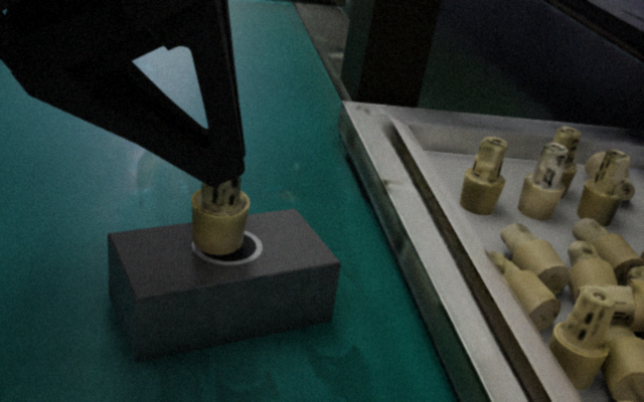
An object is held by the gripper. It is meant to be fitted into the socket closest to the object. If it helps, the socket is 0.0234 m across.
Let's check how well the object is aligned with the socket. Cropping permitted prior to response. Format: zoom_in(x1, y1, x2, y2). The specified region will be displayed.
zoom_in(130, 150, 260, 280)
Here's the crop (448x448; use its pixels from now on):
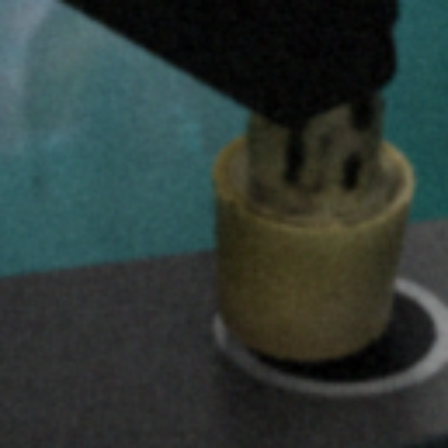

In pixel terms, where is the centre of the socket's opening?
[337, 328]

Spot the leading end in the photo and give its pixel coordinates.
[304, 309]

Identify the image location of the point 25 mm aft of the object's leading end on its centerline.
[317, 133]

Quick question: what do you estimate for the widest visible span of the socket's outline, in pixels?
200 px

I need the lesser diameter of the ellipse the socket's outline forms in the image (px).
106 px

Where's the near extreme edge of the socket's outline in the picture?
[333, 383]

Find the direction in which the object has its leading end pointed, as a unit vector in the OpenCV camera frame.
[-0.14, 0.82, 0.55]

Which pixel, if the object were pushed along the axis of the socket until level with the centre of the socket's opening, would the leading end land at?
[303, 325]

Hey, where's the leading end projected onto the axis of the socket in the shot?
[338, 312]

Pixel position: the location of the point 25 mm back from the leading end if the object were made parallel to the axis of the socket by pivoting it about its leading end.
[316, 122]

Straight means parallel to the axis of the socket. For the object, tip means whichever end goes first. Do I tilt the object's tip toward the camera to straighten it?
Yes.

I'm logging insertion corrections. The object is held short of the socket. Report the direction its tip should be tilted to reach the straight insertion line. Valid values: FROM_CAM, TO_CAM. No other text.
TO_CAM

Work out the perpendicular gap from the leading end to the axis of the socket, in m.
0.0040 m
